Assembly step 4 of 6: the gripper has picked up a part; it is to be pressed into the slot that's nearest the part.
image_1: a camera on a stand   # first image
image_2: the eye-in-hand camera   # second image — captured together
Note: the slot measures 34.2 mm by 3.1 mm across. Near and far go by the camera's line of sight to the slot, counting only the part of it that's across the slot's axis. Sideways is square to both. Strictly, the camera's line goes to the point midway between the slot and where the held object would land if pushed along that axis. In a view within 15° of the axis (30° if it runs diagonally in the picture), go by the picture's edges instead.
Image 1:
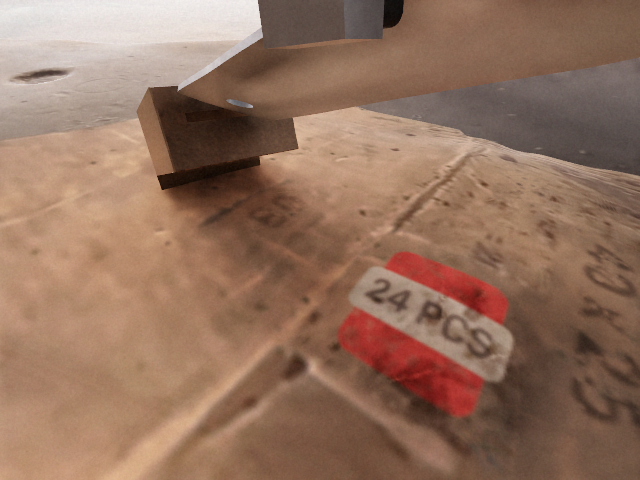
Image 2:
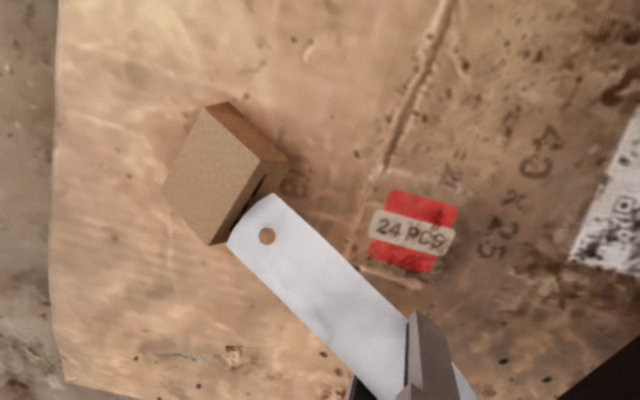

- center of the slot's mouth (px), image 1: (234, 112)
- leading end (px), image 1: (226, 106)
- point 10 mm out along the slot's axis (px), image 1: (244, 107)
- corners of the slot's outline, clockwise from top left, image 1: (184, 112), (274, 103), (276, 112), (187, 122)
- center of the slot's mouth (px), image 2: (247, 203)
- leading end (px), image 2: (246, 213)
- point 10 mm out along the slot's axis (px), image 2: (261, 217)
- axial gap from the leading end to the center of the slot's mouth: 3 mm
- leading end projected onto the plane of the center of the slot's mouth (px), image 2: (241, 209)
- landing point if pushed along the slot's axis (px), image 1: (223, 108)
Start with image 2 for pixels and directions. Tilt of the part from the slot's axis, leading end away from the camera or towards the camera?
towards
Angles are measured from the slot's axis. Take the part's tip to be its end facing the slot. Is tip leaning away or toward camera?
toward
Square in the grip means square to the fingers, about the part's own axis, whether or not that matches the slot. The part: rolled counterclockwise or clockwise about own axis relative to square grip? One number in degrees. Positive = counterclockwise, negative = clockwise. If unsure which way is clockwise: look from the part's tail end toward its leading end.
-22
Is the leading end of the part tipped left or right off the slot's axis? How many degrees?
left, 1 degree
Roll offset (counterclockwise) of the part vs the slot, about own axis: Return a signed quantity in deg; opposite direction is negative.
-21
